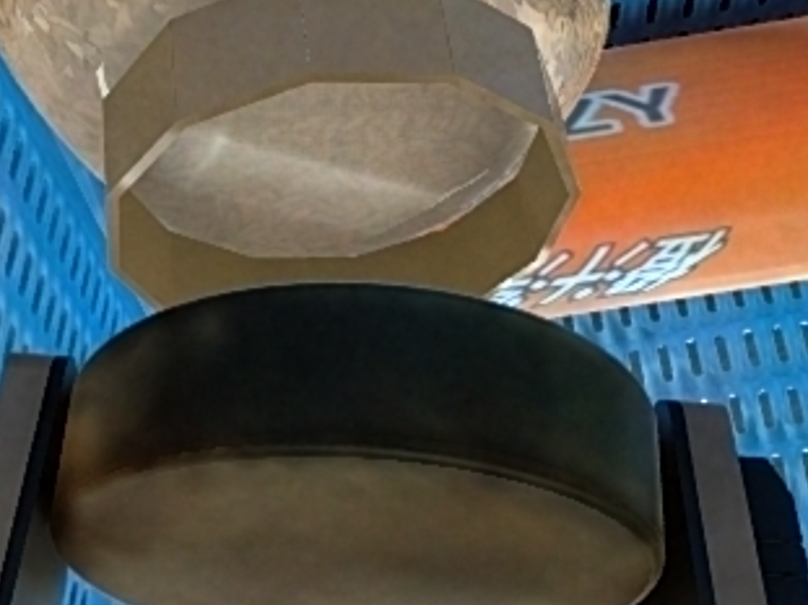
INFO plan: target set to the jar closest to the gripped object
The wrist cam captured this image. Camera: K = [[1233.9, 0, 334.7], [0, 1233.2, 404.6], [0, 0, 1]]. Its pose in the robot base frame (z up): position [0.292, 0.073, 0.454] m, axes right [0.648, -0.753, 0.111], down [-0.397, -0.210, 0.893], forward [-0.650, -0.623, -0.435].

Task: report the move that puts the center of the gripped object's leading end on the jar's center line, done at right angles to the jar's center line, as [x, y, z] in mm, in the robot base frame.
[0.9, -0.1, 0.0]
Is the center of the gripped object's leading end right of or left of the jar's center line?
left
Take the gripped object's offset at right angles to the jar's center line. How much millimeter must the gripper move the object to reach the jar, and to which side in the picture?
1 mm to the right
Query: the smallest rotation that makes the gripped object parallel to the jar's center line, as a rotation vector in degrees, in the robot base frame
[8, 6, 0]
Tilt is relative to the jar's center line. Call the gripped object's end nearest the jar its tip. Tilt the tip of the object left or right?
Left
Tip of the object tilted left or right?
Right
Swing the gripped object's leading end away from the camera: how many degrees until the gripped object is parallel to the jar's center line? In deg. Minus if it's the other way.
-1
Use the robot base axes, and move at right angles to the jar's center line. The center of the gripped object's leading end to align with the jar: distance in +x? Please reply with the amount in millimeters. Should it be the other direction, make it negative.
1
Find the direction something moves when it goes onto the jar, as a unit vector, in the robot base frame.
[0.00, 0.00, -1.00]
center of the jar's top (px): (341, 231)
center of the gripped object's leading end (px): (361, 429)
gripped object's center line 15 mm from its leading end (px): (355, 553)
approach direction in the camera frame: [-0.11, -0.89, 0.44]
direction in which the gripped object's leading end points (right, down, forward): [0.06, -0.89, 0.44]
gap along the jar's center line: 27 mm
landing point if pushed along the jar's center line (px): (335, 235)
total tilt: 10°
